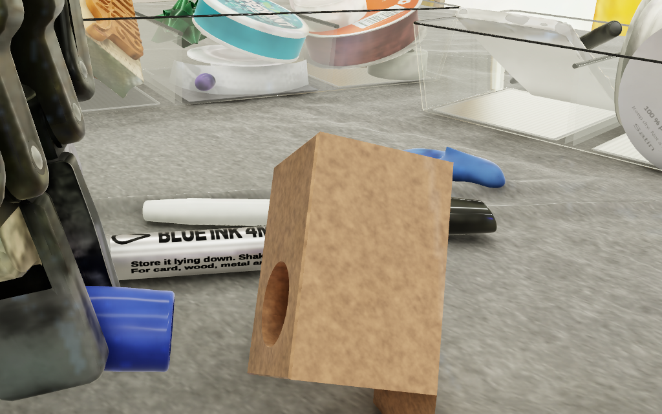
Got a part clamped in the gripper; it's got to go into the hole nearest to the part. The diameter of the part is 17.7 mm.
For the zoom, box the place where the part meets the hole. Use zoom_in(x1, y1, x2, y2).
zoom_in(50, 104, 360, 414)
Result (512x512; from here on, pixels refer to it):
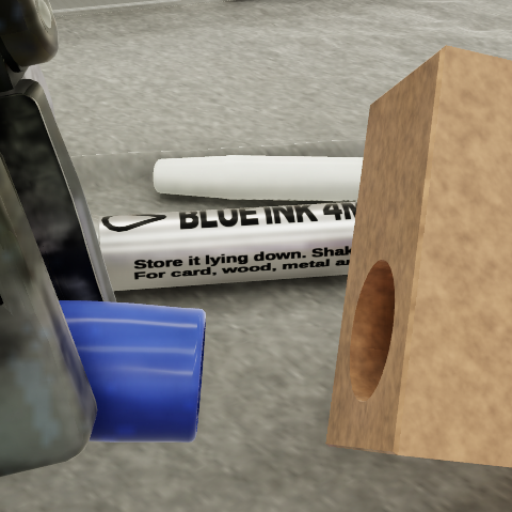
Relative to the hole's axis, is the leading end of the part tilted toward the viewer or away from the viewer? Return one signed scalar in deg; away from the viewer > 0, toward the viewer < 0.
-10
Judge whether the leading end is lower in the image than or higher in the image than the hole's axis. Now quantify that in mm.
lower, 8.9 mm
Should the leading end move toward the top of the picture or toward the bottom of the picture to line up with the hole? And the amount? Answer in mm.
up, 8.9 mm
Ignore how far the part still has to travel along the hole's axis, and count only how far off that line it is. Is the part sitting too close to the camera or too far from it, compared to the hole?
Too far
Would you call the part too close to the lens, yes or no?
No
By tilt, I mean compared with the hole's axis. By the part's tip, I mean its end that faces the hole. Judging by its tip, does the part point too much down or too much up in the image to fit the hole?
up
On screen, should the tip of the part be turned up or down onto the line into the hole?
down
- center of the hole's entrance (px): (371, 330)
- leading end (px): (201, 375)
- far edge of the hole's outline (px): (352, 329)
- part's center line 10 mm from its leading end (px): (122, 371)
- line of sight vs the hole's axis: 74 degrees
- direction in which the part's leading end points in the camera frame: [0.98, 0.07, 0.18]
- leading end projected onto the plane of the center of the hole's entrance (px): (359, 395)
